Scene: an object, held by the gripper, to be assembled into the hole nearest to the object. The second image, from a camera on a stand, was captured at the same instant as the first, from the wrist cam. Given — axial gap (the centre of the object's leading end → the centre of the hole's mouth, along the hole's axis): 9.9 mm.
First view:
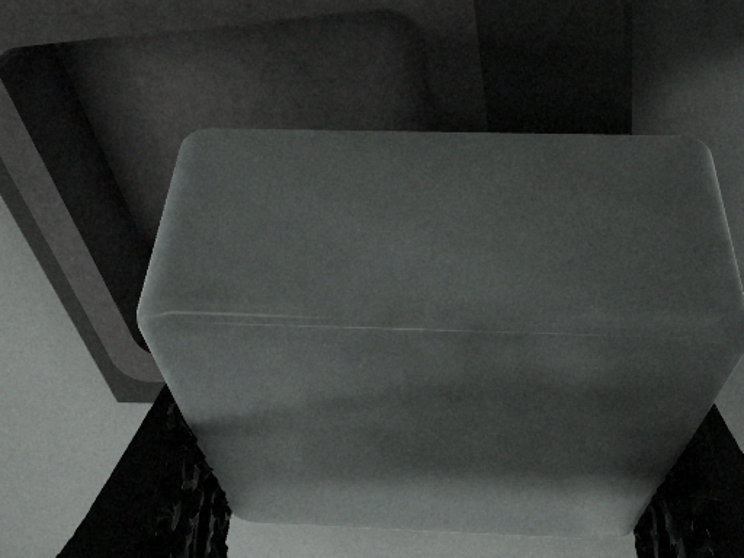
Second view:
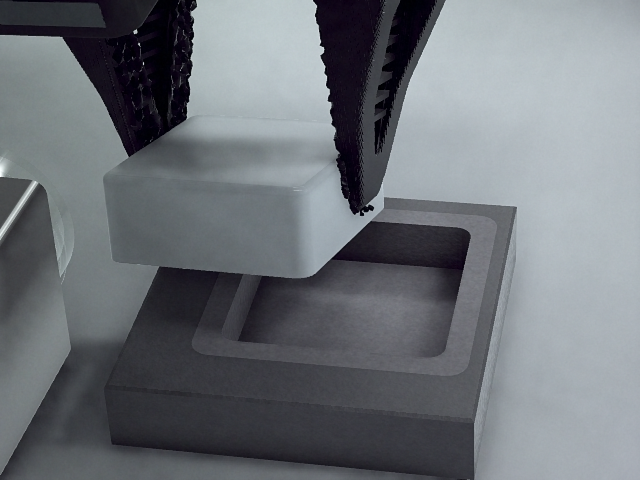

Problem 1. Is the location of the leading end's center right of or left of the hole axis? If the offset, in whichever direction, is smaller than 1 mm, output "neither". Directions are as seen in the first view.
Right
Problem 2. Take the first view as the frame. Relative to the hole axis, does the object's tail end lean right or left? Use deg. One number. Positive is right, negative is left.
10
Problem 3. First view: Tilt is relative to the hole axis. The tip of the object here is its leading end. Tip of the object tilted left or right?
Left
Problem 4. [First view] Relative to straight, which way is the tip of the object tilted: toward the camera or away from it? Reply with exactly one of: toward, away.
toward
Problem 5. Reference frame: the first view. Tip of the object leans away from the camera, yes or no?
No
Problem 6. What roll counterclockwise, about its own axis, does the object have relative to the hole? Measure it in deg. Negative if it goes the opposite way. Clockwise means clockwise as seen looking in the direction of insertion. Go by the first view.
-10
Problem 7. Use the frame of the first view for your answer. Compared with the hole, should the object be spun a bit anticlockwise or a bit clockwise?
anticlockwise
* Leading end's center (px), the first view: (435, 286)
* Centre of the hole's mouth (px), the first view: (250, 217)
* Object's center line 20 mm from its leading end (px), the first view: (432, 419)
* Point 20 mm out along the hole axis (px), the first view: (207, 308)
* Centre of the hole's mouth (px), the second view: (350, 282)
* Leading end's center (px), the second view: (251, 232)
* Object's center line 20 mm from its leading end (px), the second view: (245, 163)
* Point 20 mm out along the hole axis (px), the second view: (347, 221)
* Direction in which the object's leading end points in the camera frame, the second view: [0.06, 0.94, 0.34]
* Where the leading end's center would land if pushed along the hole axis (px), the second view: (253, 261)
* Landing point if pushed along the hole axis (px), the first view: (444, 241)
